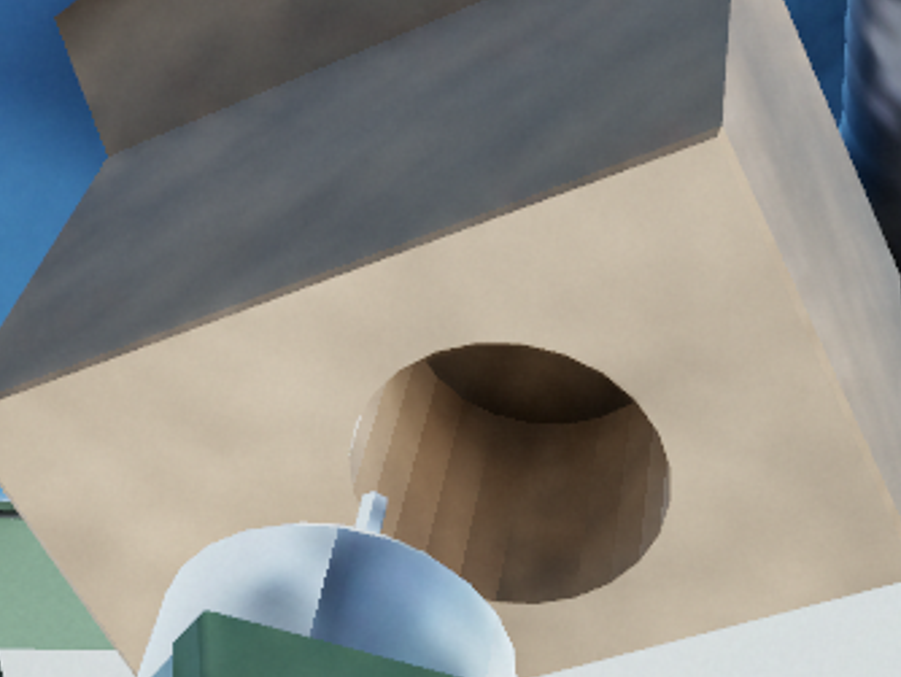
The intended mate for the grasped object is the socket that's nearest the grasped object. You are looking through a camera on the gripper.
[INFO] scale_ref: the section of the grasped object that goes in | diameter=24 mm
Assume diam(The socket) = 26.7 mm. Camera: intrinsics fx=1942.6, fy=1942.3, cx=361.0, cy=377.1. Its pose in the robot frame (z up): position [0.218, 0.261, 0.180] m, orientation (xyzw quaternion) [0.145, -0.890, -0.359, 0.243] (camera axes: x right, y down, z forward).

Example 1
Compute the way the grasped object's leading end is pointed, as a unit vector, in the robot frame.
[-0.49, -0.13, -0.86]
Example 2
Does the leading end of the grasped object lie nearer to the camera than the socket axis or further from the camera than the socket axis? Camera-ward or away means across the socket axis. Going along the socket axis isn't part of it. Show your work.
Leading end at (375, 501), socket at (507, 479)
Gap along the axis ≈ 19.0 mm
Pushed straight in, it lands at (416, 358)
Its miss has a component of 95.3 px nearer to the camera
Scale that way ≈ 10.01 px/mm
Offset = 95.3 / 10.01 = 9.5 mm
Final answer: nearer
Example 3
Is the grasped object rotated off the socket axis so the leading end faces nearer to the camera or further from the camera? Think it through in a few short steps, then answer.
If it were straight, the grasped object would be seen about 39° from end-on
It's seen about 47° from end-on
Its back end leans 47 - 39 = 8° further from the camera, so its leading end points nearer to the camera
Final answer: nearer
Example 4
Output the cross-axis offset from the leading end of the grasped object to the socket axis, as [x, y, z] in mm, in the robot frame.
[-9.9, 6.4, 6.4]
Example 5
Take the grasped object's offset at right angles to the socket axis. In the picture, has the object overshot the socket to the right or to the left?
It has overshot to the left.
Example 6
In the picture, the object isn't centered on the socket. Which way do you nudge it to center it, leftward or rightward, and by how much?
Rightward, 9.5 mm
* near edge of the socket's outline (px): (543, 347)
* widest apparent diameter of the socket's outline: 325 px
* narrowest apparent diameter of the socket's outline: 258 px
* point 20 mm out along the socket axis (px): (475, 638)
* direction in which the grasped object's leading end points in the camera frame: [0.18, -0.66, 0.73]
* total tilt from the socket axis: 8°
